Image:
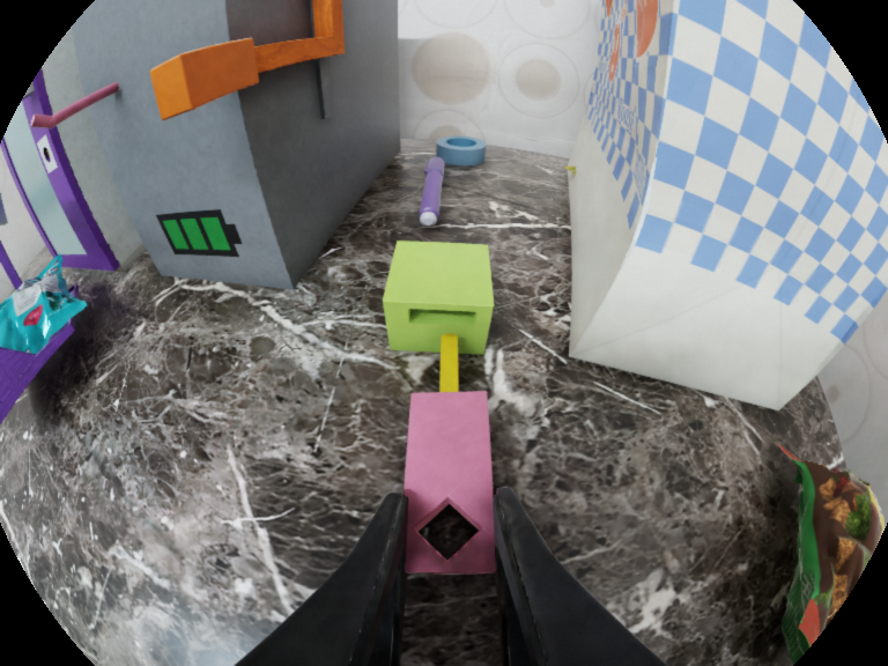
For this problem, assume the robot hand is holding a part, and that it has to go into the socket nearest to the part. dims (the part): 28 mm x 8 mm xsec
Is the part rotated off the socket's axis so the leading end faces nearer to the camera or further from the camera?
further
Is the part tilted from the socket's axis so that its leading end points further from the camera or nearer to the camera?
further
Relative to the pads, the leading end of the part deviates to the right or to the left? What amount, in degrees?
0.6 degrees right
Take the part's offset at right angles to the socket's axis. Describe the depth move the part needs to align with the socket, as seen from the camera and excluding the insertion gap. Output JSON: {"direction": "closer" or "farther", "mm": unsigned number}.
{"direction": "closer", "mm": 8.5}
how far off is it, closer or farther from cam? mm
farther, 8.5 mm
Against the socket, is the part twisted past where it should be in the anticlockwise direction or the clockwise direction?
anticlockwise
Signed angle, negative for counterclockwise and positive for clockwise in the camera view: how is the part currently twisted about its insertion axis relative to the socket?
-5.5°
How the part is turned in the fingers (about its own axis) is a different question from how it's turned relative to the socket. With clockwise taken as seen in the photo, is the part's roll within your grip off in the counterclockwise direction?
Yes
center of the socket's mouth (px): (442, 317)
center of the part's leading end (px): (449, 336)
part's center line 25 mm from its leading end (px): (449, 384)
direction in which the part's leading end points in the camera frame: [0.01, -0.73, 0.69]
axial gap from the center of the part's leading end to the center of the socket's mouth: 3.5 mm
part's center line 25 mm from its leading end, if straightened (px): (447, 386)
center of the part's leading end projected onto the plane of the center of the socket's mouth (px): (449, 330)
